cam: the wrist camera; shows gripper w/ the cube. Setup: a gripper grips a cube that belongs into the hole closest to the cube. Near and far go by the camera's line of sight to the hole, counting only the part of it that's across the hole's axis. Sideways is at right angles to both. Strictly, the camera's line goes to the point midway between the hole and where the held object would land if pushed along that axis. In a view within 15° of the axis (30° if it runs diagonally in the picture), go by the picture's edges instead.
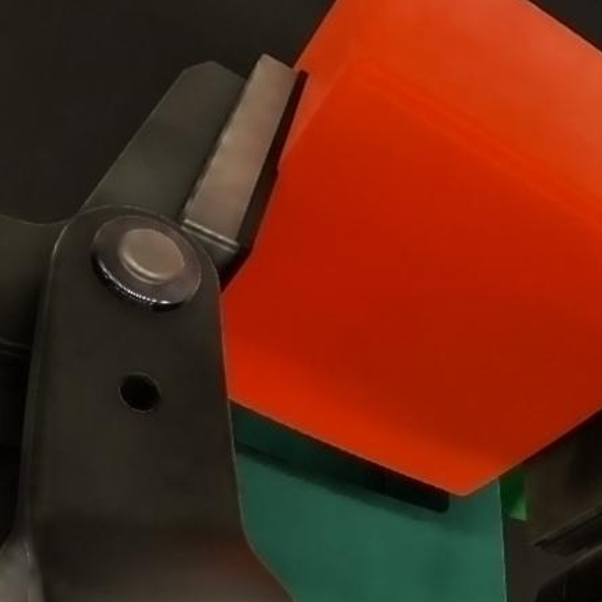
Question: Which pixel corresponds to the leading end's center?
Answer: (342,311)

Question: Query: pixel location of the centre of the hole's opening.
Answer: (328,349)

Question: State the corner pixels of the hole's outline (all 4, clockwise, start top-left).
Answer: (228,202), (442,306), (449,516), (157,405)

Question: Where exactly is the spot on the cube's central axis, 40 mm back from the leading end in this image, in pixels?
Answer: (505,133)

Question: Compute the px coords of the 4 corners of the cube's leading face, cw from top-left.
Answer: (242,147), (468,272), (463,502), (145,363)

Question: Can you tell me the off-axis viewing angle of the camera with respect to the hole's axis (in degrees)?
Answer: 48.0 deg

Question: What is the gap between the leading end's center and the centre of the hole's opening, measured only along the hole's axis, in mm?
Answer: 13.6 mm

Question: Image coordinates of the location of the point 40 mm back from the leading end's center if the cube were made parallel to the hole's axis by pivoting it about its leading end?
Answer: (498,119)

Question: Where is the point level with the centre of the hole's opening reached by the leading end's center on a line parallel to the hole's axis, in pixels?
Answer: (301,359)

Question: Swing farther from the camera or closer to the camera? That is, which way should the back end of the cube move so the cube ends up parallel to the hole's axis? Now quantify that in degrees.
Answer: farther, 3.2 deg

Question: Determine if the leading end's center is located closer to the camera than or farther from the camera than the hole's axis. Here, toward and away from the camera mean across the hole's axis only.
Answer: closer

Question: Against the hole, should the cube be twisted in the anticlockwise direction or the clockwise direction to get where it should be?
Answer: anticlockwise

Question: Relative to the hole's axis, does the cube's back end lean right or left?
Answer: right

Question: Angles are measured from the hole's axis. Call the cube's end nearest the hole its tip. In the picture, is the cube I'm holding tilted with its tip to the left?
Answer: Yes
